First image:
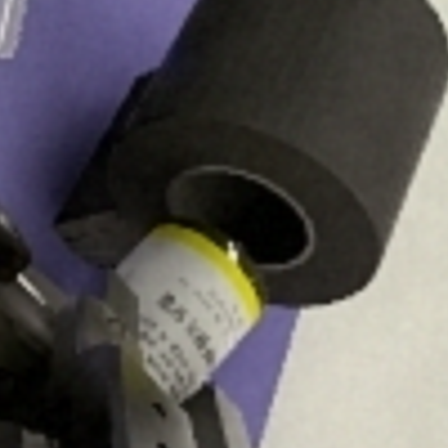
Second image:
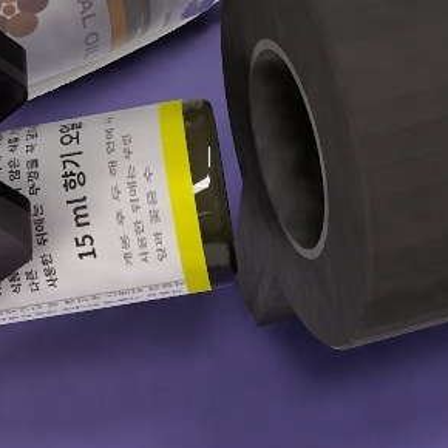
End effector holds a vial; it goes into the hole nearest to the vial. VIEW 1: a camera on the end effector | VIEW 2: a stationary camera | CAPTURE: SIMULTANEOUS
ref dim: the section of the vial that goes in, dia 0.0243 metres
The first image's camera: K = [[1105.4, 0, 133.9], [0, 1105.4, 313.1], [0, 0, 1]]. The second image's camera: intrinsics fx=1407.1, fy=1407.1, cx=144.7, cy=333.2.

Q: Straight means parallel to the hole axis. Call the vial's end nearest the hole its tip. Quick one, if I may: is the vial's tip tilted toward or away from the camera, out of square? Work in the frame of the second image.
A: Toward

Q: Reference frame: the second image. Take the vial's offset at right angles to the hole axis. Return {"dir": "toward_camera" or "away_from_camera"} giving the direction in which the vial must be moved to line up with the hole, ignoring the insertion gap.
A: {"dir": "toward_camera"}

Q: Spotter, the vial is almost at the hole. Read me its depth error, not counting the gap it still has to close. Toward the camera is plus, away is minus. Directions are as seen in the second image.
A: -2 mm

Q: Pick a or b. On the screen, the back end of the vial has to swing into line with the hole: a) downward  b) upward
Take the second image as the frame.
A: a

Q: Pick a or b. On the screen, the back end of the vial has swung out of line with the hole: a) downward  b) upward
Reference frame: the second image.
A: b

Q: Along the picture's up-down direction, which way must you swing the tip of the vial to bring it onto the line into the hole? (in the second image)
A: Upward

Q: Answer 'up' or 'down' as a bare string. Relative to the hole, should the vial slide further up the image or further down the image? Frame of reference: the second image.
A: up

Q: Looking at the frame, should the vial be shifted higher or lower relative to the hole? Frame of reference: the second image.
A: Higher

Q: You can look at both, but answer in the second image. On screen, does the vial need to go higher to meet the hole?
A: Yes
